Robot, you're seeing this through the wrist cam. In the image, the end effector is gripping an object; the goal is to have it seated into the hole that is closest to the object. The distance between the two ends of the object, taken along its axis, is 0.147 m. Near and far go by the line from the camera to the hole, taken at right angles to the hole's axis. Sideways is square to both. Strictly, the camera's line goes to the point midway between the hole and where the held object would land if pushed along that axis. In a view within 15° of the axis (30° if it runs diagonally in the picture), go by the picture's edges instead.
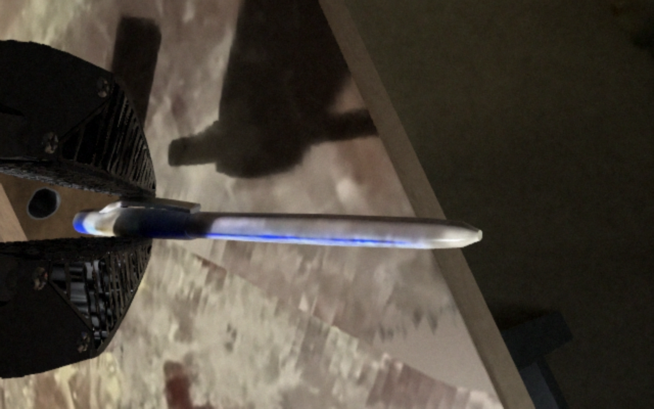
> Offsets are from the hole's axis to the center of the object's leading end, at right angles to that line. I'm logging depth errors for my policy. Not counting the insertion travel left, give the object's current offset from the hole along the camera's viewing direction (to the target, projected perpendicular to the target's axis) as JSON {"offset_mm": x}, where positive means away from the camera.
{"offset_mm": 2.8}
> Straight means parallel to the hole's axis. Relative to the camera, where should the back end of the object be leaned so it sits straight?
Away from the camera
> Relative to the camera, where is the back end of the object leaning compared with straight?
Toward the camera
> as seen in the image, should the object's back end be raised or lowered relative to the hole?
it should be lowered.
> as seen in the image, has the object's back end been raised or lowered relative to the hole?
it's been raised.
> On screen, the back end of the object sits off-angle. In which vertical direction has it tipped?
Up
